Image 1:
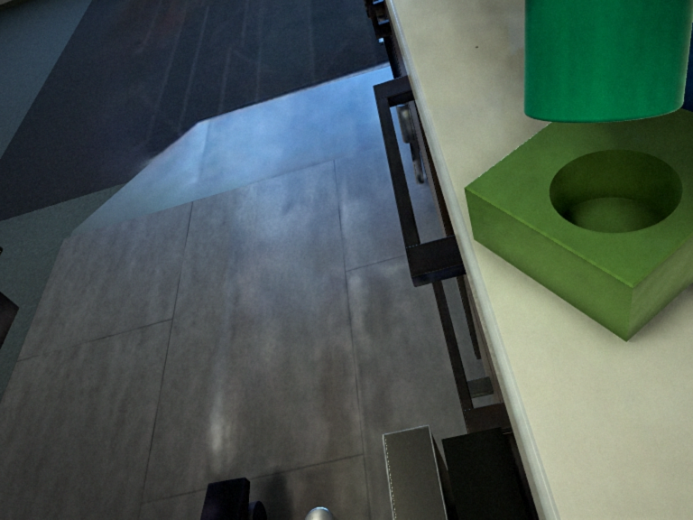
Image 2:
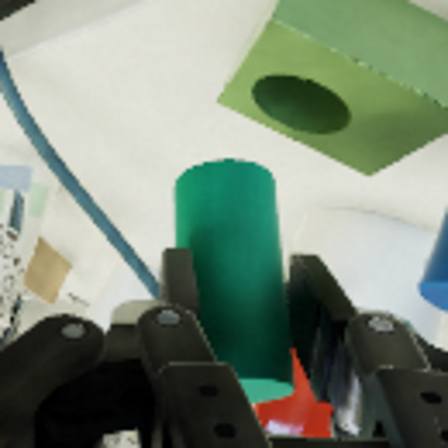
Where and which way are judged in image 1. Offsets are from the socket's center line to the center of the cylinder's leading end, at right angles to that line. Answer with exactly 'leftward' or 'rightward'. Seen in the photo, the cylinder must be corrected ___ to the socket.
rightward
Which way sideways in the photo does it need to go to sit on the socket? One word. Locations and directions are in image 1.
right
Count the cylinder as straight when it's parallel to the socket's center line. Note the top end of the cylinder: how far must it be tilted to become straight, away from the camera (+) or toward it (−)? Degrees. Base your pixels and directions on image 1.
-27°
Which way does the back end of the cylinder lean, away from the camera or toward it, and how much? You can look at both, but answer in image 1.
Away from the camera, 27 degrees.
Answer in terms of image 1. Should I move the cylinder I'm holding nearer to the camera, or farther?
I should move it farther.
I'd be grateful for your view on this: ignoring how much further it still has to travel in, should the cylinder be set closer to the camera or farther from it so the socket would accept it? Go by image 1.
farther
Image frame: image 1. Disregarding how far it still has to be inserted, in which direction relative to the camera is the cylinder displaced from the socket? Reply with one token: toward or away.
toward
